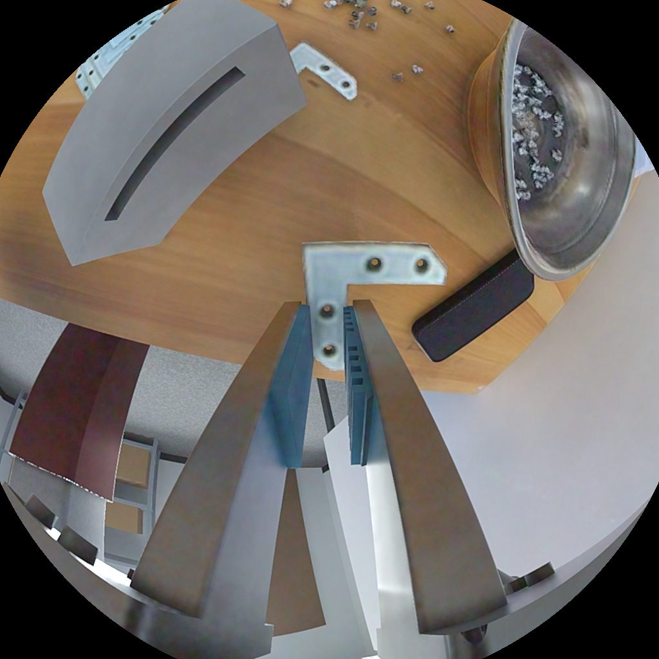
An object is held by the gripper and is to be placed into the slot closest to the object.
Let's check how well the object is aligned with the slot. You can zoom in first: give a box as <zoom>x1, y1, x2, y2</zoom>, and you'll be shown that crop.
<zoom>70, 0, 480, 410</zoom>
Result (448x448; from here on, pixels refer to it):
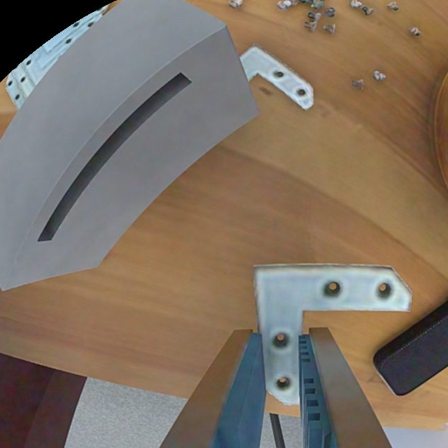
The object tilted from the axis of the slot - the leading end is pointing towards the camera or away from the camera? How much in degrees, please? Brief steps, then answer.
If it were straight, the object would be seen about 87° from end-on
It's seen about 90° from end-on
Its back end leans 90 - 87 = 3° away from the camera, so its leading end points towards the camera
Answer: 3° towards
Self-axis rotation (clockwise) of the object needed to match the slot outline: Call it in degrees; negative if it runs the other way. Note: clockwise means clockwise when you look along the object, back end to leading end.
1
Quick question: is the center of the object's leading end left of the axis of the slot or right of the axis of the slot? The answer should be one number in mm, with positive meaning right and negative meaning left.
13.2
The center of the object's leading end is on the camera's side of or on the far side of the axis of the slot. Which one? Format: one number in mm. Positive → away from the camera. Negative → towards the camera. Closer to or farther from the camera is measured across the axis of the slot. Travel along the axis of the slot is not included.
20.1
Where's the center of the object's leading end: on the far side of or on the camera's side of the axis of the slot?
far side
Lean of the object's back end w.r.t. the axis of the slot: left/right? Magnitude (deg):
11° right
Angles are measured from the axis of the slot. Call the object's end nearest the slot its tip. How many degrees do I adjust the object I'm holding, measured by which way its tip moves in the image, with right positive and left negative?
11°
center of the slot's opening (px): (99, 159)
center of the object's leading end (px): (253, 265)
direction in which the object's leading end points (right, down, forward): [-0.73, -0.61, -0.30]
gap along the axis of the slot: 43.0 mm
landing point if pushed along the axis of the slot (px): (166, 158)
